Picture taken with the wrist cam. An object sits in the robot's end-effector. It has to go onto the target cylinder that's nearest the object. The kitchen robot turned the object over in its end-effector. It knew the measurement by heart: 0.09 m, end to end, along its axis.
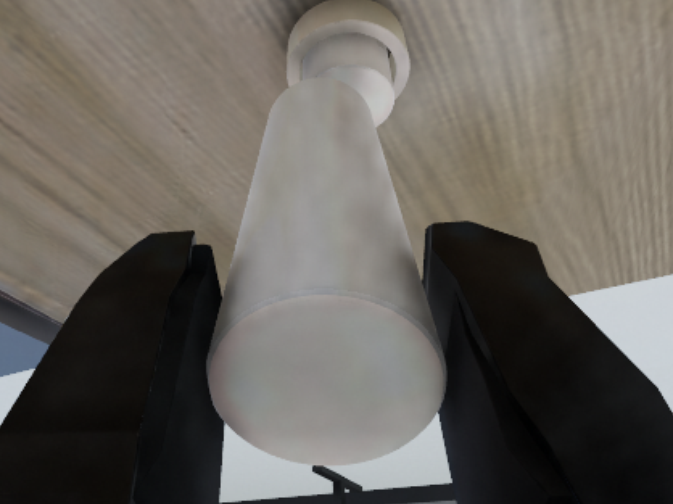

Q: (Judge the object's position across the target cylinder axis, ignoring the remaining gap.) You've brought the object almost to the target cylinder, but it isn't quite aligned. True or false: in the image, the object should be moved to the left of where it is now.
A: False
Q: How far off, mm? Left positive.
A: 8.6 mm
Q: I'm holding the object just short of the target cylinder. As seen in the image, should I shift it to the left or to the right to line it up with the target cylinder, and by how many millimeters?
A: To the right, 8.6 mm
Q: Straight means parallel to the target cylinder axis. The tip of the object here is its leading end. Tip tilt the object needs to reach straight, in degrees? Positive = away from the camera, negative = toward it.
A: -22°
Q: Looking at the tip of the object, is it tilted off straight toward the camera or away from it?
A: Away
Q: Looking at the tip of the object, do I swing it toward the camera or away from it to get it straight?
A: Toward
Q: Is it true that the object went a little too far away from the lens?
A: No
